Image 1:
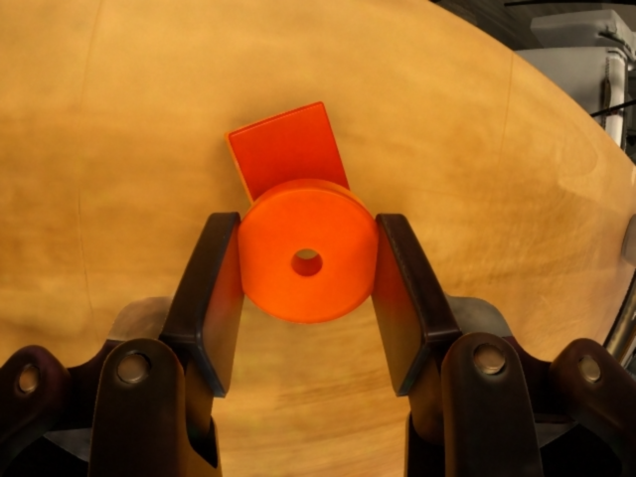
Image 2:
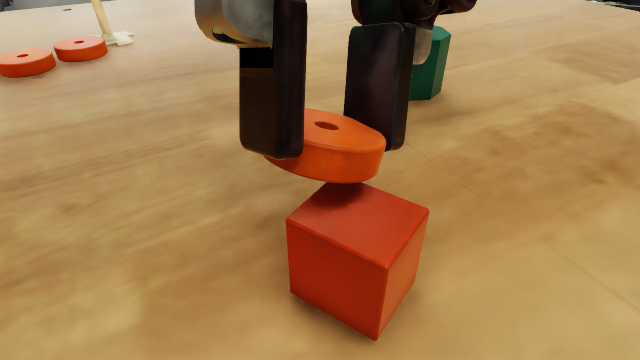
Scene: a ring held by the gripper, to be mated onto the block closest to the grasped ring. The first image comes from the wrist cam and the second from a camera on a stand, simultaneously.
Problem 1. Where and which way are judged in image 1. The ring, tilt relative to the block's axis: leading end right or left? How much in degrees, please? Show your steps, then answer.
Leading end at [308, 246]
10 mm back along its center line: [308, 263]
If it were straight, that would be at [321, 261]
The difference has a component of 11.8 px left
At about 4.04 px/mm, that's 11.8 / 4.04 = 2.9 mm
Its tail end leans asin(2.9 / 10) = 17° that way, so its leading end points right
=> right, 17°

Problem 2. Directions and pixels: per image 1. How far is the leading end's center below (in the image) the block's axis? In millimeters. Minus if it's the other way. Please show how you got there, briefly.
Leading end at [308, 246], block at [296, 171]
Gap along the axis ≈ 9.5 mm
Pushed straight on, it lands at [298, 235]
Its miss has a component of 64.1 px down in the image
Scale that way ≈ 3.42 px/mm
Offset = 64.1 / 3.42 = 18.7 mm
=> 18.7

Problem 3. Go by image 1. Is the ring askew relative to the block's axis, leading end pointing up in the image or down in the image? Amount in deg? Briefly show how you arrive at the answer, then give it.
Leading end at [308, 246]
10 mm back along its center line: [308, 263]
If it were straight, that would be at [321, 261]
The difference has a component of 1.6 px down in the image
At about 3.84 px/mm, that's 1.6 / 3.84 = 0.4 mm
Its tail end leans asin(0.4 / 10) = 2° that way, so its leading end points up in the image
=> up, 2°
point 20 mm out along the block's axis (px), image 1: [321, 183]
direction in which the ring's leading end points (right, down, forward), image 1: [-0.04, -0.38, 0.92]
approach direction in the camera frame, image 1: [-0.33, -0.32, 0.89]
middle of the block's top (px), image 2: [358, 212]
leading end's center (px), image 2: [318, 156]
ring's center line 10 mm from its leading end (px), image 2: [325, 125]
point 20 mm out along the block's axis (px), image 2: [362, 153]
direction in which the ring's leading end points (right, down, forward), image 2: [-0.20, 0.90, 0.40]
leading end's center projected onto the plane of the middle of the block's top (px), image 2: [318, 182]

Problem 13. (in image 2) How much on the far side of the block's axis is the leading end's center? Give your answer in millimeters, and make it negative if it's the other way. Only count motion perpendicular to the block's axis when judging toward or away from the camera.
14.1

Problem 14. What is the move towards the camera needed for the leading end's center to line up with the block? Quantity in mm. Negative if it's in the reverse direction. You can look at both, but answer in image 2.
14.1
